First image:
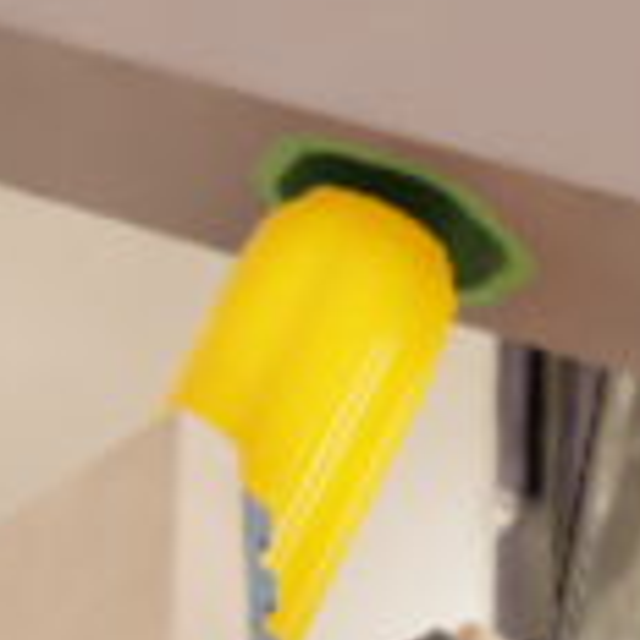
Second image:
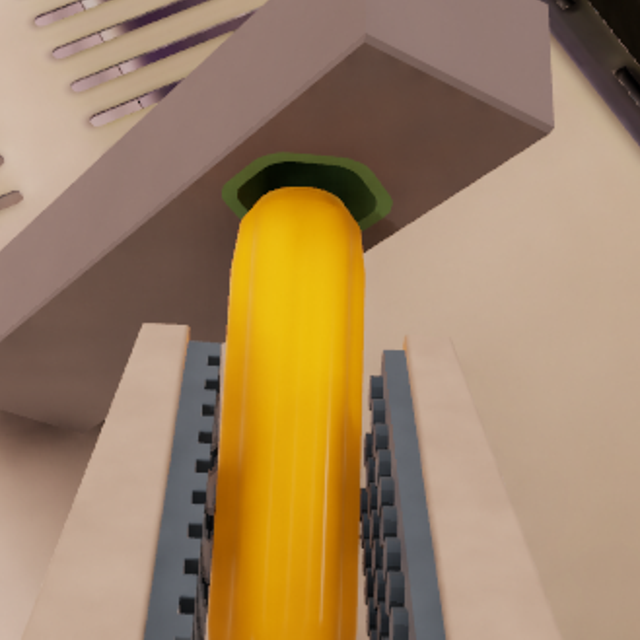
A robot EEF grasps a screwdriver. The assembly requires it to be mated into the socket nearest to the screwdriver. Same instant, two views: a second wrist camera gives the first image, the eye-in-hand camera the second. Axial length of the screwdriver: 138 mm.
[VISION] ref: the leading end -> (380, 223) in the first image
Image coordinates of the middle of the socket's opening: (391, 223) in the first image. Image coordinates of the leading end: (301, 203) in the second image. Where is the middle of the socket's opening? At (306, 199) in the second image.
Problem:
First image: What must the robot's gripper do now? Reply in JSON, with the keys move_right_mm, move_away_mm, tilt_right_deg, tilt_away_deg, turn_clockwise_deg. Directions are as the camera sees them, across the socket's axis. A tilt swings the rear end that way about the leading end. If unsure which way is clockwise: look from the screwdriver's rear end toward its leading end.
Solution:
{"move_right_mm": 0.6, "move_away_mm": 0.2, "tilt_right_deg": 2, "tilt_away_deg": -3, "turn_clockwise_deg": 0}
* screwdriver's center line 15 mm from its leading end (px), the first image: (263, 448)
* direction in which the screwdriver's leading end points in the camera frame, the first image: [0.45, -0.87, 0.19]
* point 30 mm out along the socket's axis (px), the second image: (293, 470)
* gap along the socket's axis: 0.4 mm
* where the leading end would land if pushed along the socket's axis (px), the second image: (301, 200)
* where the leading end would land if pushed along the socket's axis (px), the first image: (382, 218)
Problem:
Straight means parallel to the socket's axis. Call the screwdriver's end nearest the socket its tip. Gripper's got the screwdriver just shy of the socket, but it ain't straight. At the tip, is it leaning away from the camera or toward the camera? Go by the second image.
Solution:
Toward
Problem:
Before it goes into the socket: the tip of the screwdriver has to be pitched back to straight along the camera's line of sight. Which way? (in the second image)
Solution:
Away from the lens
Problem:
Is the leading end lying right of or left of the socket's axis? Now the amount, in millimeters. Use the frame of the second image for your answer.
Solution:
left, 0.5 mm
